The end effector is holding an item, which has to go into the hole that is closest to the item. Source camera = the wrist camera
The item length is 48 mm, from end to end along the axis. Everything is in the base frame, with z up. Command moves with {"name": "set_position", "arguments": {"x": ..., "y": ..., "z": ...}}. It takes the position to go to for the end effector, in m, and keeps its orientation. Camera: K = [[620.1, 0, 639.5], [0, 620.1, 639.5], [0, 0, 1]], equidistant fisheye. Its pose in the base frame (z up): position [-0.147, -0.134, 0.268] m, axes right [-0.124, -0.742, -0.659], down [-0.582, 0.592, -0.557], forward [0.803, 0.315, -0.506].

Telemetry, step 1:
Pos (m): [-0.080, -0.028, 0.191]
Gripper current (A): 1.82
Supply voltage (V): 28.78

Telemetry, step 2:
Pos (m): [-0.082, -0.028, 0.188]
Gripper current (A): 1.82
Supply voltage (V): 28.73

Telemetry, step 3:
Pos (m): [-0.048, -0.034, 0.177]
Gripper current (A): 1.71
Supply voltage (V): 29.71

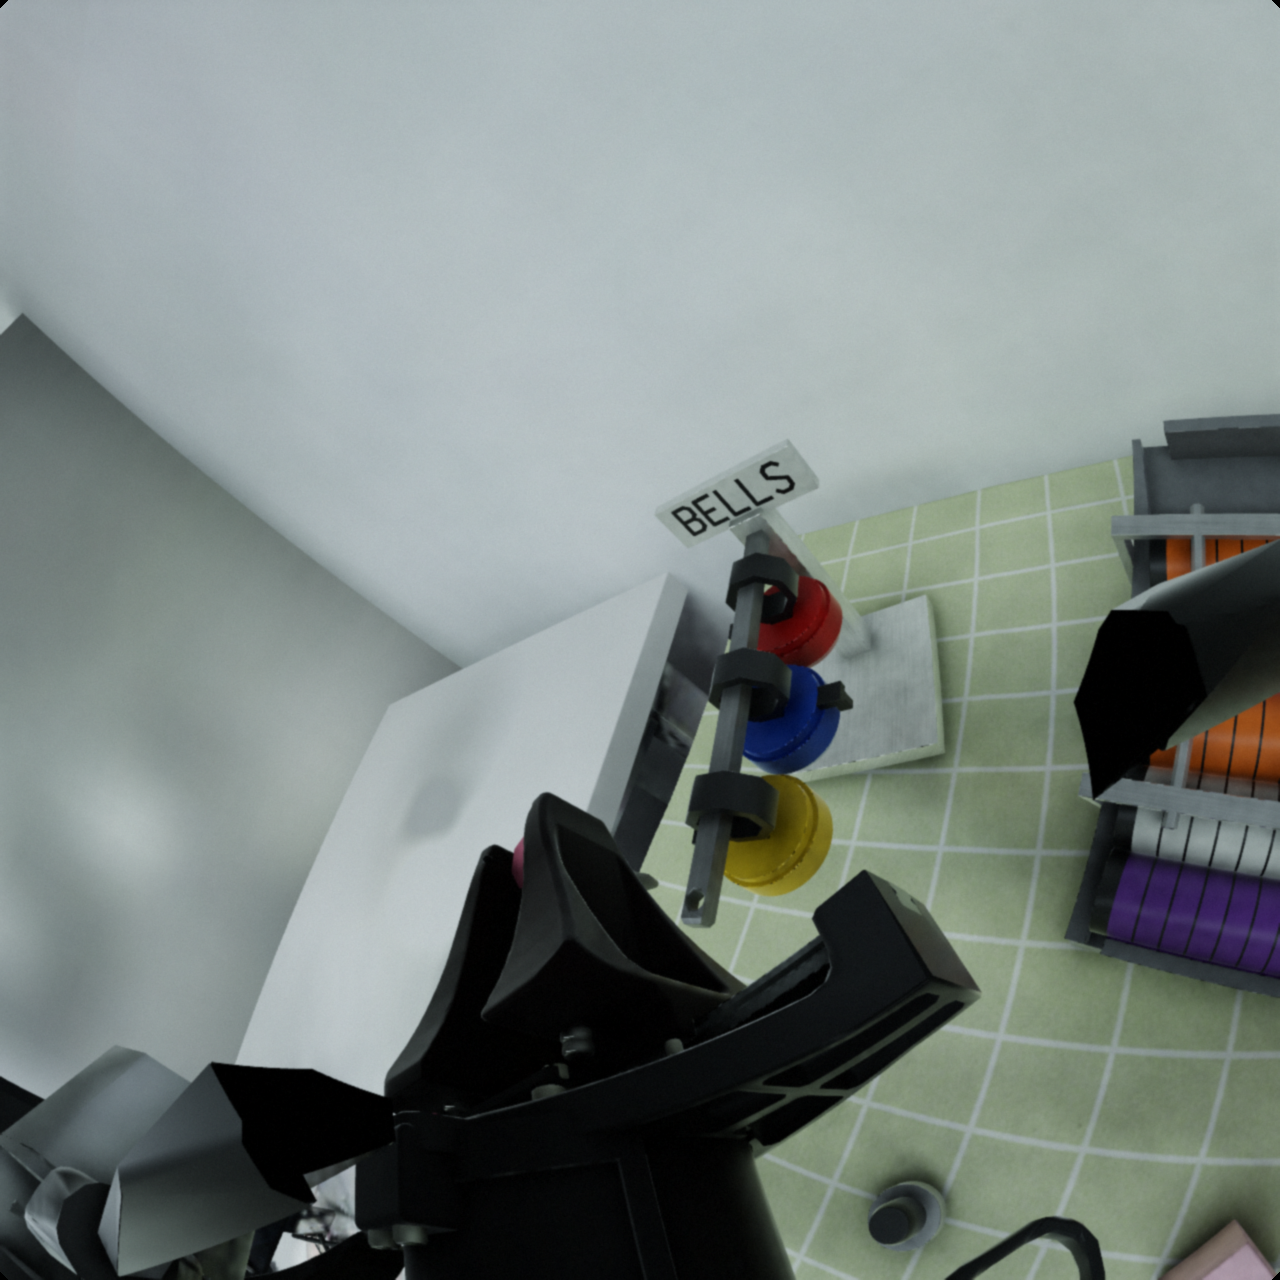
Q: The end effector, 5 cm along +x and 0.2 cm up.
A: {"name": "set_position", "arguments": {"x": 0.002, "y": -0.034, "z": 0.179}}
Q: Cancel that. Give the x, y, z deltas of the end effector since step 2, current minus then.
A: [0.034, -0.006, -0.011]
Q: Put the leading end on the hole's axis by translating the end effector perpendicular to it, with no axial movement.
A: {"name": "set_position", "arguments": {"x": -0.049, "y": -0.036, "z": 0.177}}
